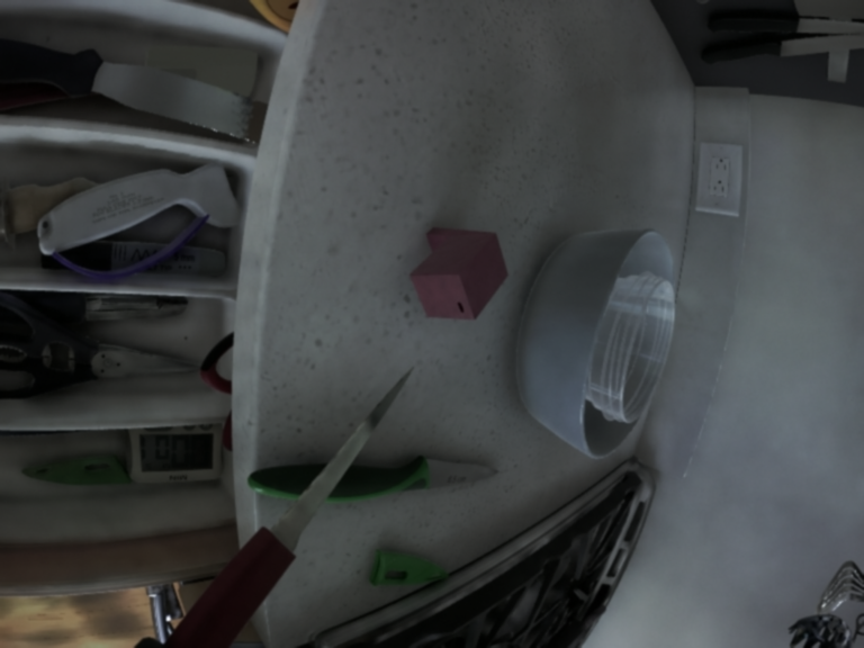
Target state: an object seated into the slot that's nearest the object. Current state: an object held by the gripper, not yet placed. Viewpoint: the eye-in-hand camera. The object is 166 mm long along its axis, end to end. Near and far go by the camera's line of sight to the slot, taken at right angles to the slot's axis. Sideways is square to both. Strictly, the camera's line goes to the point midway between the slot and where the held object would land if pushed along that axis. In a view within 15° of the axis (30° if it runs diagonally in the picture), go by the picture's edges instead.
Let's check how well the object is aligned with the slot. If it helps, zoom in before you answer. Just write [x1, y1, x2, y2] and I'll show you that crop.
[330, 280, 500, 450]
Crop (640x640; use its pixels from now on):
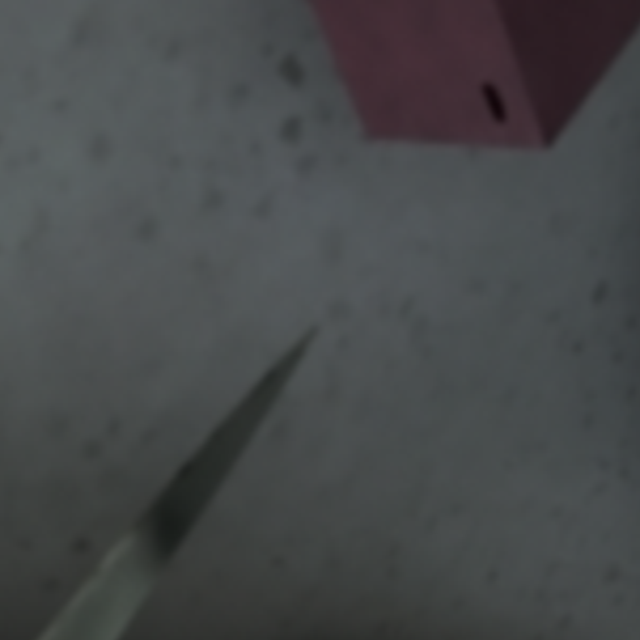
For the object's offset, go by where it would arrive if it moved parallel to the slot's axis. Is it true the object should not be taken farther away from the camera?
Yes
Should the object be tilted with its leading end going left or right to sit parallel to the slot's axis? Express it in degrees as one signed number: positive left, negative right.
-2
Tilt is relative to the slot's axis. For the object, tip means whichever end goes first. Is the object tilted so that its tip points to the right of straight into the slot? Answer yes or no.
no
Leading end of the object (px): [318, 323]
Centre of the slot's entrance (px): [495, 102]
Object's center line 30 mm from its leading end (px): [150, 546]
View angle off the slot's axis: 48 degrees
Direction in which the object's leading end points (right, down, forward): [0.47, -0.60, 0.65]
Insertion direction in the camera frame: [0.51, -0.60, 0.61]
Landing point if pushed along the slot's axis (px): [479, 124]
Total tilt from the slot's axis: 4 degrees
